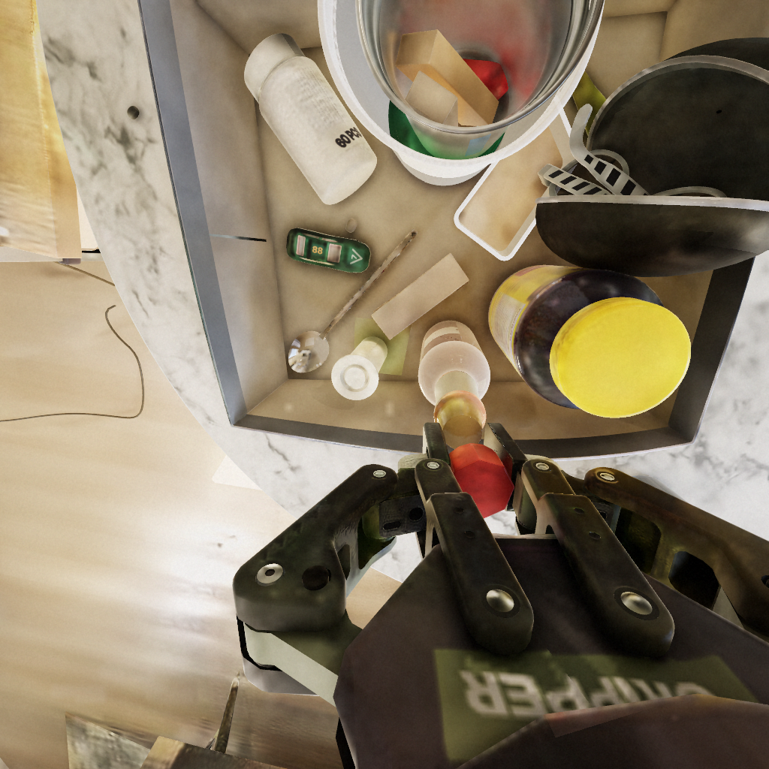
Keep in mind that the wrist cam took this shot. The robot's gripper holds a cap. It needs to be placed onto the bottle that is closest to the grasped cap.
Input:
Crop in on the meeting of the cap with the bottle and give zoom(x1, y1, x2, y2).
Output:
zoom(420, 380, 570, 530)
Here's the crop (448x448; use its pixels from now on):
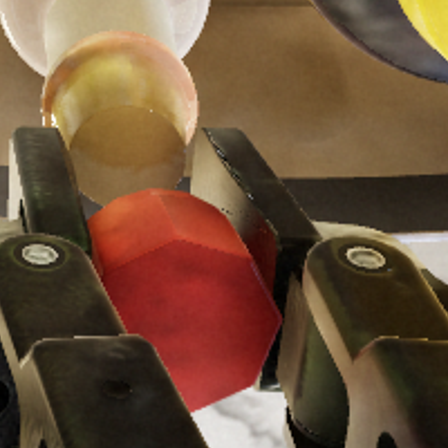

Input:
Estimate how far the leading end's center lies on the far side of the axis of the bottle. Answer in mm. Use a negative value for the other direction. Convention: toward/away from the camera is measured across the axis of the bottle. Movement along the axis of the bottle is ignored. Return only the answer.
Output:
3.9

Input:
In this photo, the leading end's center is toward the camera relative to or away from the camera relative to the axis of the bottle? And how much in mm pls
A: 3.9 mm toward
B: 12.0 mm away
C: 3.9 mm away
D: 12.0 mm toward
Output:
C

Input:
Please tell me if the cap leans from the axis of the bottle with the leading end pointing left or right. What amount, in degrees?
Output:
Left, 8°

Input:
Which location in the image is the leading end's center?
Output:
[155, 270]

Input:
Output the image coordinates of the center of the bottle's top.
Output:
[126, 159]

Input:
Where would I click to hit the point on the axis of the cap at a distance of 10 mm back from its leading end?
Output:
[173, 309]

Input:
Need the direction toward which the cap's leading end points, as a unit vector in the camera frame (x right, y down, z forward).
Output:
[0.01, -0.26, 0.97]

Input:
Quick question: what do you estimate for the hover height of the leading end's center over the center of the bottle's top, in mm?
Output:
25.5 mm

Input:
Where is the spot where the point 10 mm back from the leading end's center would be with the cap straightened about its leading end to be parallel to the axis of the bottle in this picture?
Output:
[163, 314]

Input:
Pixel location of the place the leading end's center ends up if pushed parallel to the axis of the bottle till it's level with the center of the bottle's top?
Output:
[140, 180]

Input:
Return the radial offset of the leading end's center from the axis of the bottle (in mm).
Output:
4.2 mm
